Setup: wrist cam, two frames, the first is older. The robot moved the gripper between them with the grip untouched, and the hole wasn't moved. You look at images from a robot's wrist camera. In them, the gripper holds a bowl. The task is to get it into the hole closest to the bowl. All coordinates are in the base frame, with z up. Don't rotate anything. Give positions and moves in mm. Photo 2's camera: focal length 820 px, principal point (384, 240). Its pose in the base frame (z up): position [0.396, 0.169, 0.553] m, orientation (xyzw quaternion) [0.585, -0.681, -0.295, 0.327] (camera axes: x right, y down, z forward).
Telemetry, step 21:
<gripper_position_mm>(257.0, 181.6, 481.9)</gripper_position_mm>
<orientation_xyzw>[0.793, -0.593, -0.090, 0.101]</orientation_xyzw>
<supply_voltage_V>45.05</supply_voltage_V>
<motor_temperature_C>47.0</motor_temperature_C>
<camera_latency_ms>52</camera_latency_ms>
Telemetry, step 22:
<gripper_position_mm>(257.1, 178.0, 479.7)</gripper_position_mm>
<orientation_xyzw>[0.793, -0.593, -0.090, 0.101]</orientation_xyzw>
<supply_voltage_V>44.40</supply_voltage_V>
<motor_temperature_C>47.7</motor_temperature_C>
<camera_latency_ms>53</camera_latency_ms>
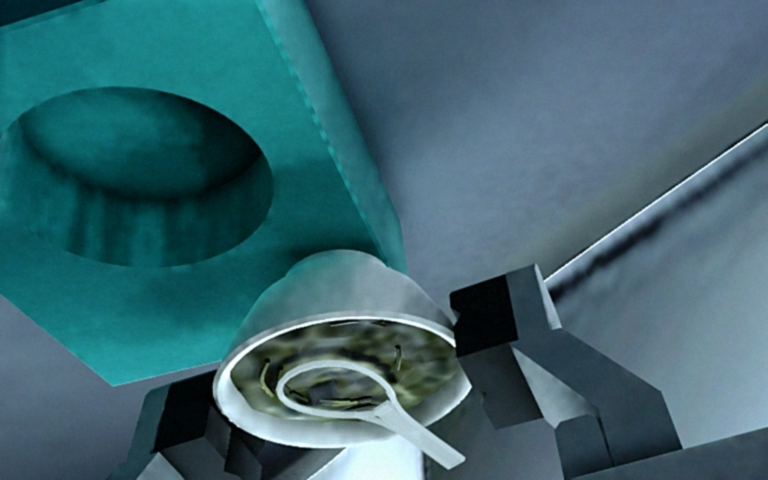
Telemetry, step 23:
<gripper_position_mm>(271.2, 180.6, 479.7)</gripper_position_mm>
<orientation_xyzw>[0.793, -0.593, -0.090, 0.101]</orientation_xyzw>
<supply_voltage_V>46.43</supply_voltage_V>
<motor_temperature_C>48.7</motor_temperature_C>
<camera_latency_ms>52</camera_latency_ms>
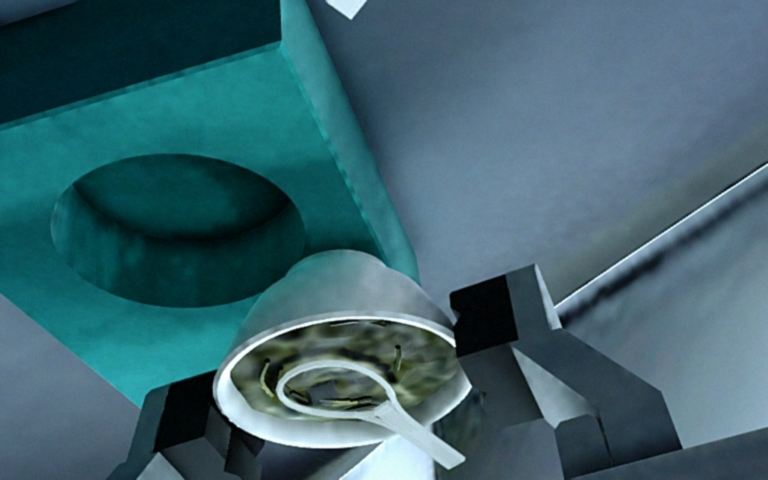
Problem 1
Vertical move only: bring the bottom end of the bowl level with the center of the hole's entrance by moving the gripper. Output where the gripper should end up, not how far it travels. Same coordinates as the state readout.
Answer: (271.2, 180.6, 475.2)
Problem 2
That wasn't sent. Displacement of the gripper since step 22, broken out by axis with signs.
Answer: (14.1, 2.6, 0.0)
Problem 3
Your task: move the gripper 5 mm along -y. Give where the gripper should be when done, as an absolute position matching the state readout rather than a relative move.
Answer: (271.2, 175.6, 479.7)
